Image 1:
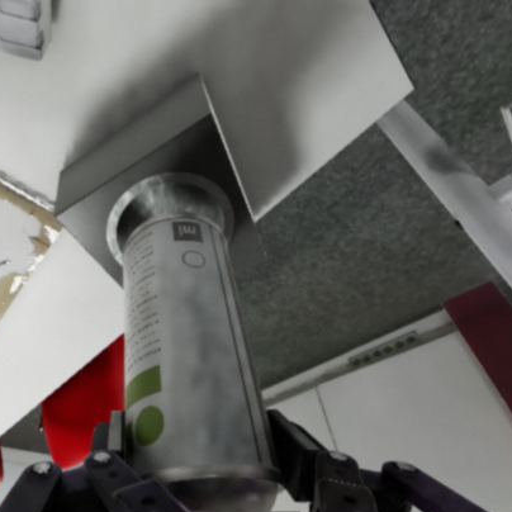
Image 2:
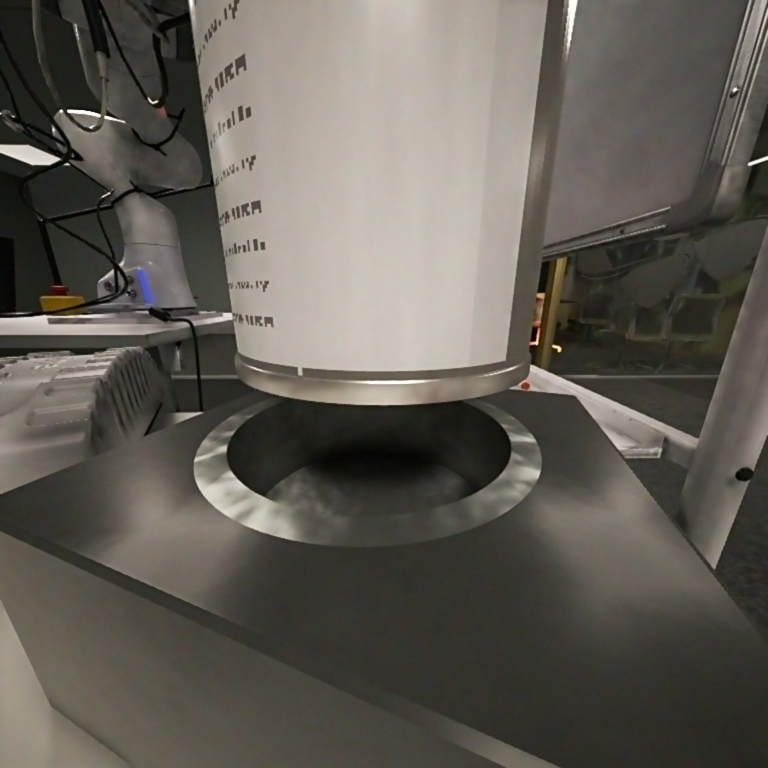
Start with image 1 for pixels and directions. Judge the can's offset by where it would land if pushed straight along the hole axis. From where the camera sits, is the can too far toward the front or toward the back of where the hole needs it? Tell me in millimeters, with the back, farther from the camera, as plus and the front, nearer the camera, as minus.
+3.3 mm
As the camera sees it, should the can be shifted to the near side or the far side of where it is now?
the near side
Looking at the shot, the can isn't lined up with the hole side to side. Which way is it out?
Right
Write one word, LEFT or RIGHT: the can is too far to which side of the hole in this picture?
RIGHT
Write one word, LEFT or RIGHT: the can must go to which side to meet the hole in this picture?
LEFT
